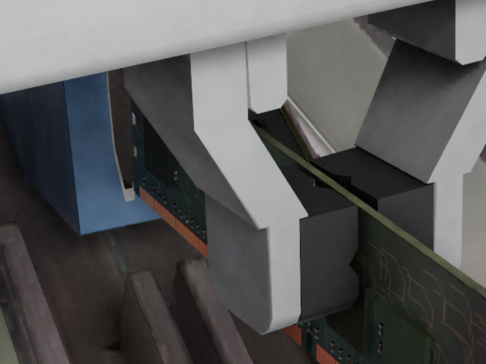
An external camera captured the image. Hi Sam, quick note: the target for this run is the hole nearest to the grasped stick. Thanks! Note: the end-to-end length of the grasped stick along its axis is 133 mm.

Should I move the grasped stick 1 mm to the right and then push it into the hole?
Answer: No. That move goes the wrong way. Swing the grasped stick's rear end 7.3° to the left and 7.6° toward the top of the picture, pivoting on its leading end. Shift the grasped stick 1 mm to the left. Then push it straight in.
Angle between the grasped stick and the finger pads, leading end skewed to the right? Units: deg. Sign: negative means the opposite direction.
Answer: -0.1
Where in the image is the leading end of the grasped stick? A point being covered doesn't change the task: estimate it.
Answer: (134, 117)
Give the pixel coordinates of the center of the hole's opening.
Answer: (121, 109)
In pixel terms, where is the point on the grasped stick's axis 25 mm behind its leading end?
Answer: (199, 170)
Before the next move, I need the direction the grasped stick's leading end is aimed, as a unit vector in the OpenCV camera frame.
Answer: [-0.42, -0.37, 0.83]
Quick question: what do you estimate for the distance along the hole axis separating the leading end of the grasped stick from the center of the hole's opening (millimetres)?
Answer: 6
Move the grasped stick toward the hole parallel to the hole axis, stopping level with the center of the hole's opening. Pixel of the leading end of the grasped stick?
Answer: (124, 110)
